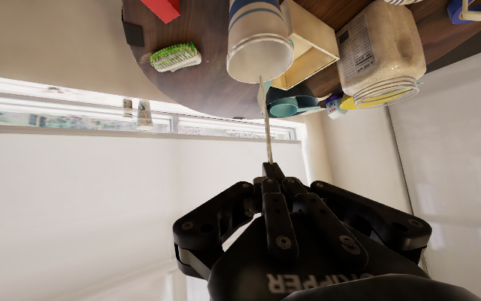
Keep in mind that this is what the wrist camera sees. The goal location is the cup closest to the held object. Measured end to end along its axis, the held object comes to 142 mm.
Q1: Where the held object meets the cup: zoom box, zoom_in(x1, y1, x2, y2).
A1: zoom_in(150, 0, 330, 180)
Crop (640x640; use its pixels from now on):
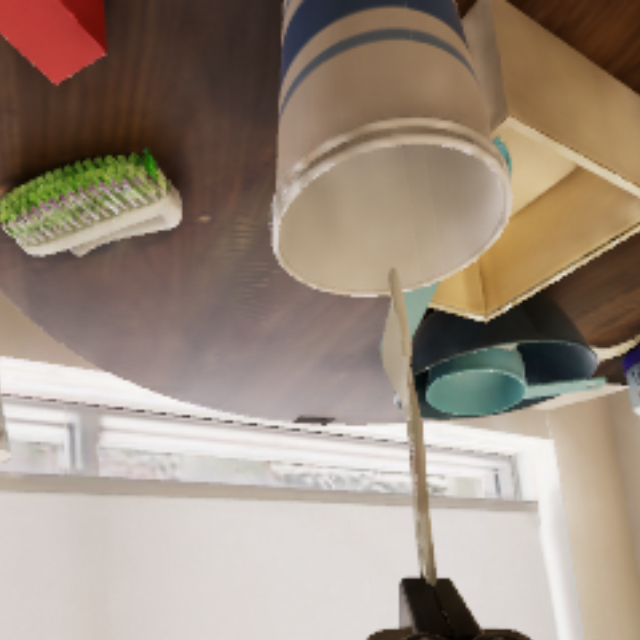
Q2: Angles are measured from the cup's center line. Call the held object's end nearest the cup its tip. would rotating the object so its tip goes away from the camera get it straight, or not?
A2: no
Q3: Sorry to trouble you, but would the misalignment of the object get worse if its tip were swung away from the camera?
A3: Yes
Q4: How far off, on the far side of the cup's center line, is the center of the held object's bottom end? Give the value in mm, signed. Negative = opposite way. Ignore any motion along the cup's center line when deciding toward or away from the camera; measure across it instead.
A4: 3.9
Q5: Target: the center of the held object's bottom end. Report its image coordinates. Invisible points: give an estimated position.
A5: [395, 286]
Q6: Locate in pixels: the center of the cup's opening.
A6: [388, 232]
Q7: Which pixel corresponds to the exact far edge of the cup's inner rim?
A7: [395, 290]
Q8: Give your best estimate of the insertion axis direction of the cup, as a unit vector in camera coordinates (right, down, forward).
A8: [-0.09, -0.99, 0.14]
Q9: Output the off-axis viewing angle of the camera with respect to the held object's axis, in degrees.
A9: 39°
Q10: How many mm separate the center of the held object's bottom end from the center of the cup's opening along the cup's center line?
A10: 19.5 mm
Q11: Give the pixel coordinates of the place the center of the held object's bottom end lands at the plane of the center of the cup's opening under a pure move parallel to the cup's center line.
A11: [389, 238]
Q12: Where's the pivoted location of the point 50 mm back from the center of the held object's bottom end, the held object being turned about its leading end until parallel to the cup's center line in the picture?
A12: [410, 416]
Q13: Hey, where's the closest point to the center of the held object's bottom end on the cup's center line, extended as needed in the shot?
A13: [394, 281]
